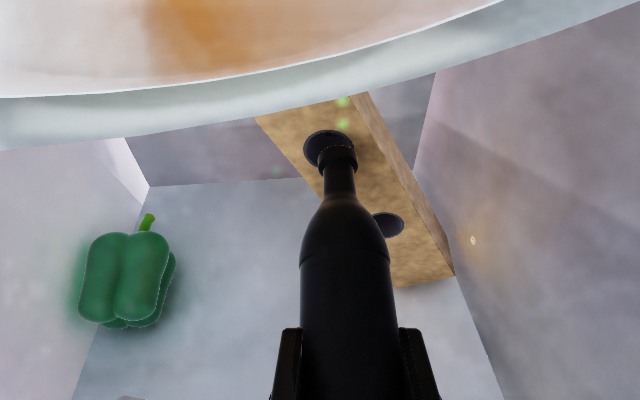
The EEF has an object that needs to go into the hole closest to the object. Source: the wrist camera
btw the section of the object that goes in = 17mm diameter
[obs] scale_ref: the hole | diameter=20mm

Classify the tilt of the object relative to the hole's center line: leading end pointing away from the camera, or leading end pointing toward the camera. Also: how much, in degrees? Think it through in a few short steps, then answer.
If it were straight, the object would be seen about 40° from end-on
It's seen about 49° from end-on
Its back end leans 49 - 40 = 9° away from the camera, so its leading end points toward the camera
Final answer: Toward, 9 degrees
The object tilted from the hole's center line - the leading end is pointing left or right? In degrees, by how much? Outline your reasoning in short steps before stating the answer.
Leading end at (337, 157)
50 mm back along its center line: (344, 266)
If it were straight, that would be at (331, 254)
The difference has a component of 13.9 px right
At about 2.95 px/mm, that's 13.9 / 2.95 = 4.7 mm
Its back end leans asin(4.7 / 50) = 5° that way, so its leading end points left
Final answer: Left, 5 degrees
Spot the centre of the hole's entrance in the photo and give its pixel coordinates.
(328, 151)
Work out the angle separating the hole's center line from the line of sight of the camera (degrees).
39 degrees
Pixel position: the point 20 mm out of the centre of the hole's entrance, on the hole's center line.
(325, 182)
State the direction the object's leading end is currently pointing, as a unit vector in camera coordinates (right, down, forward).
[-0.02, -0.83, 0.56]
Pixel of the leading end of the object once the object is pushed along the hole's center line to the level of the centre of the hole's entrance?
(337, 149)
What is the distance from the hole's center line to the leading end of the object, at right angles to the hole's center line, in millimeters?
4.2 mm
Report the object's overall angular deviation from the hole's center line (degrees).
11 degrees
